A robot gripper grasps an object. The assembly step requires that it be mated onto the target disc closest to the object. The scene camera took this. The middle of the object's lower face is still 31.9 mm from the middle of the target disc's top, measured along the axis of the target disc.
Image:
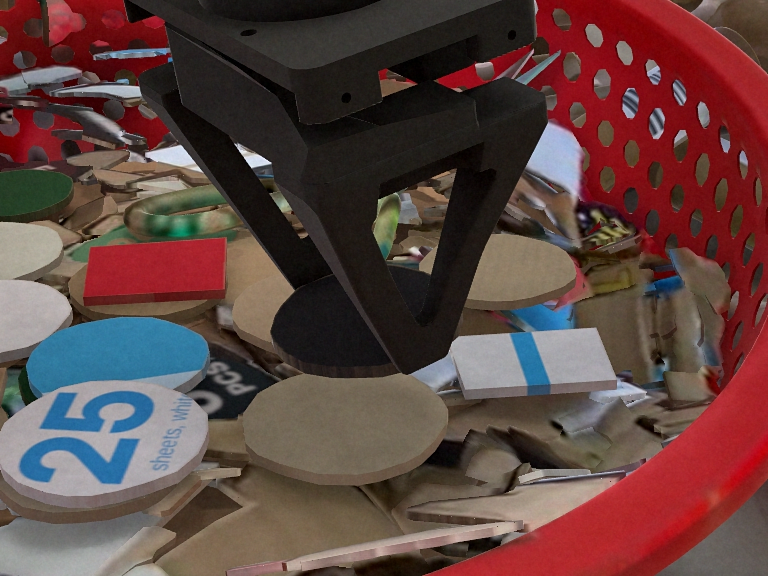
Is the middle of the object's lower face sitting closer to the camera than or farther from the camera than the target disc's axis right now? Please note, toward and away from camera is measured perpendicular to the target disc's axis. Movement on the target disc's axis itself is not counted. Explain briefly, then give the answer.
Bottom at (367, 324), target disc at (344, 416)
Gap along the axis ≈ 31.9 mm
Pushed straight on, it lands at (370, 421)
Its miss has a component of 5.7 px closer to the camera
Scale that way ≈ 1.82 px/mm
Offset = 5.7 / 1.82 = 3.1 mm
=> closer
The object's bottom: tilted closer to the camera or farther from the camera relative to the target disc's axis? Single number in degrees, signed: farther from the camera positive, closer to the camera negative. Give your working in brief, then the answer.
If it were straight, the object would be seen about 62° from end-on
It's seen about 58° from end-on
Its upper end leans 62 - 58 = 4° closer to the camera, so its bottom points farther from the camera
=> 4
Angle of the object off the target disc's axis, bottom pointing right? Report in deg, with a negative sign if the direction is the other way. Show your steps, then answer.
Bottom at (367, 324)
10 mm back along its center line: (362, 294)
If it were straight, that would be at (366, 293)
The difference has a component of 3.7 px left
At about 3.6 px/mm, that's 3.7 / 3.6 = 1.0 mm
Its upper end leans asin(1.0 / 10) = 6° that way, so its bottom points right
=> 6
